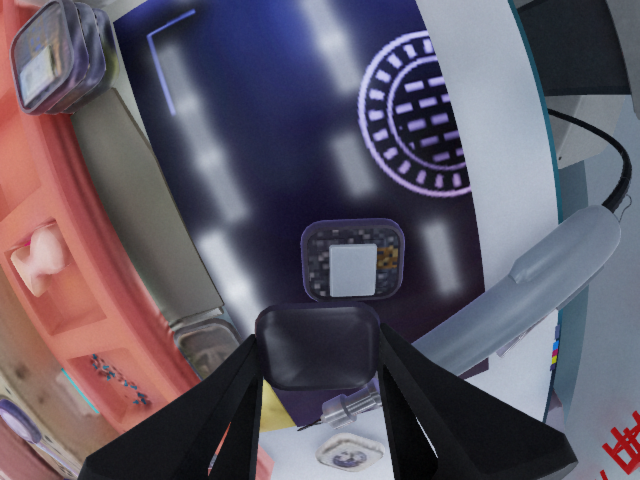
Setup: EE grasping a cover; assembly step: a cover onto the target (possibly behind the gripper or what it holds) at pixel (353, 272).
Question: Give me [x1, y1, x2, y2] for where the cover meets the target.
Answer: [230, 240, 440, 450]
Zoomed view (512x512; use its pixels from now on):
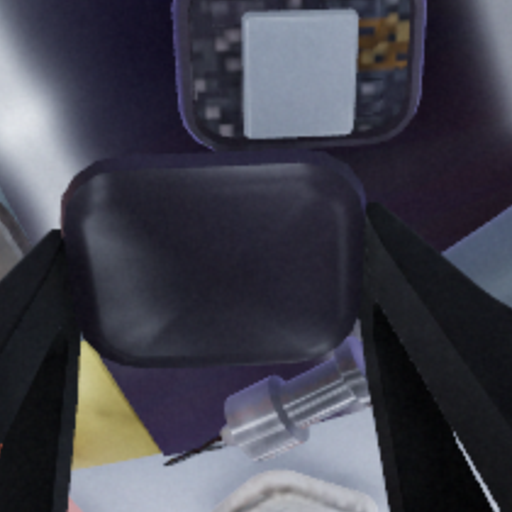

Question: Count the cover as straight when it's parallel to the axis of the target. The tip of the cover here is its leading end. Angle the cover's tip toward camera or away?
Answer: toward

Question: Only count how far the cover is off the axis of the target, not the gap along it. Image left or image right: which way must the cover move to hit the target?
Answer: Image right

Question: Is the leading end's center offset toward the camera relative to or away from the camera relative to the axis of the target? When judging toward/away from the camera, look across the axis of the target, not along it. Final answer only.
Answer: away

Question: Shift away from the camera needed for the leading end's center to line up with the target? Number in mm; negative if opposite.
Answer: -10.9

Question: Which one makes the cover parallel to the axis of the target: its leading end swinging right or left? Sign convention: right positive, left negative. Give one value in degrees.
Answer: 1
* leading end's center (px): (215,262)
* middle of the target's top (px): (301,79)
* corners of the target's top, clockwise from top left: (242,16), (361,12), (354,137), (243,142)
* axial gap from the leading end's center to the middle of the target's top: 33.6 mm
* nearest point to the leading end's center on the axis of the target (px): (329,185)
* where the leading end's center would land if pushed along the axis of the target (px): (212,145)
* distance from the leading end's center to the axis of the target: 20.2 mm
